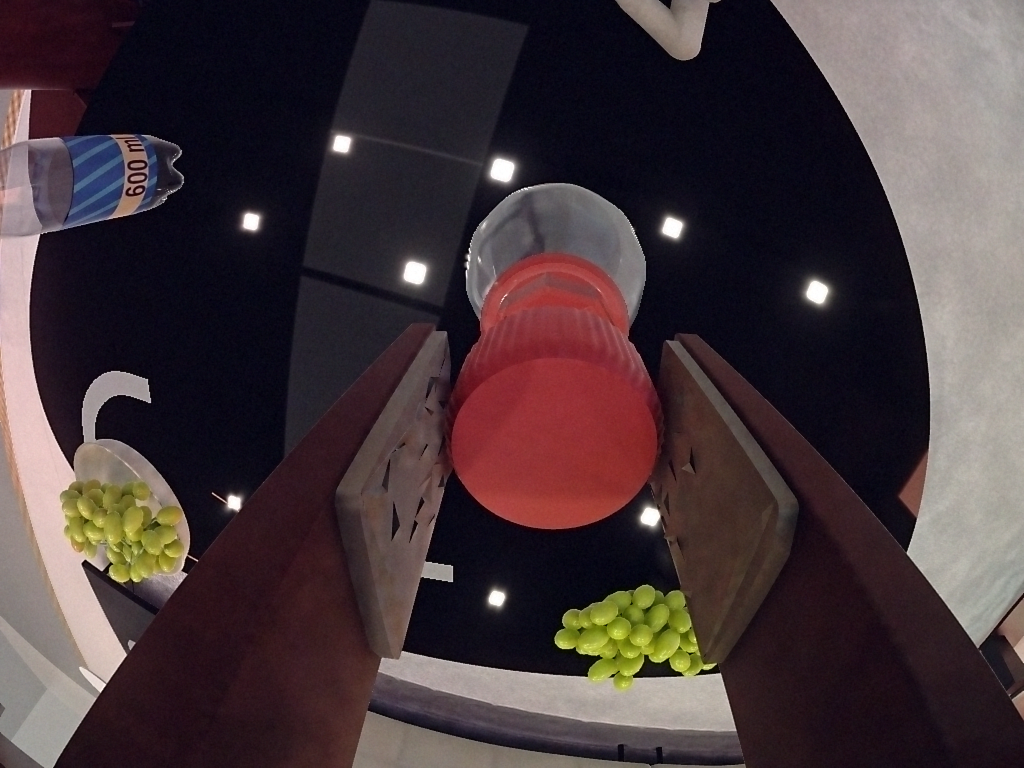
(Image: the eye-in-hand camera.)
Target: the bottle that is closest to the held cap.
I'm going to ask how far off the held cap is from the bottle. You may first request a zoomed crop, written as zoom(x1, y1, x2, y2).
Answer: zoom(390, 230, 710, 550)
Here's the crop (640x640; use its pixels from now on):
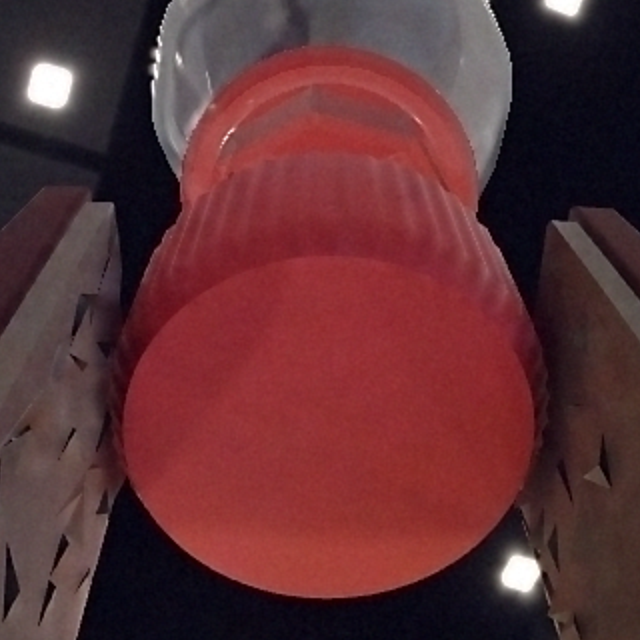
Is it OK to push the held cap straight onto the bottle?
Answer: Not yet. Swing the held cap's tail end 3° toward the viewer, pivoting on its leading end. Move the held cap 0.003 m toward the viewer. Then push it straight on.
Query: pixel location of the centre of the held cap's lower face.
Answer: (327, 333)
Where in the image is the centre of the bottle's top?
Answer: (327, 246)
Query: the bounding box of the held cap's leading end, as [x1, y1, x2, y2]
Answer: [138, 151, 514, 485]
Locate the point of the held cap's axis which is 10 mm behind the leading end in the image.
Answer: (328, 399)
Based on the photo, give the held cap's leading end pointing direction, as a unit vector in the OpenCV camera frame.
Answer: [0.07, -0.44, 0.90]
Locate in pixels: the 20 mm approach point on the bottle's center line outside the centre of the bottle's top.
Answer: (325, 341)
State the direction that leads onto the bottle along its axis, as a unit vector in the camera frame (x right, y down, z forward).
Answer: [0.09, -0.40, 0.91]
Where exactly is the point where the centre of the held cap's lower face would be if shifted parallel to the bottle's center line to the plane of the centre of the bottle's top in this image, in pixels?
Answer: (328, 278)
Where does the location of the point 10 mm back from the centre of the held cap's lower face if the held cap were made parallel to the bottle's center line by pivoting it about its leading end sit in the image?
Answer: (325, 393)
